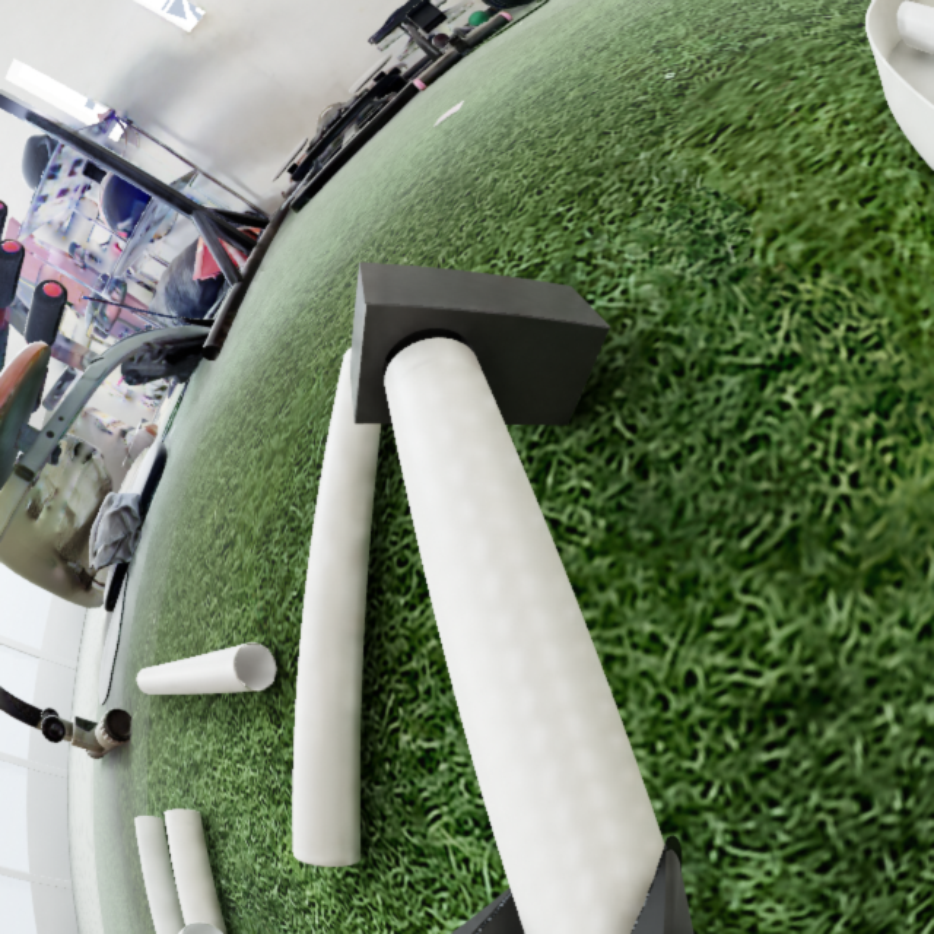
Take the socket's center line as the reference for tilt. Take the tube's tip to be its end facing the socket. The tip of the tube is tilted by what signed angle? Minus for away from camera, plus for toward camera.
+5°

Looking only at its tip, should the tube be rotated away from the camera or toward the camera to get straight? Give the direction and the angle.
Away from the camera, 5°

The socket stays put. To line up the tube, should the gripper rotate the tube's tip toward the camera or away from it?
Rotate the tip 5° away from the camera.
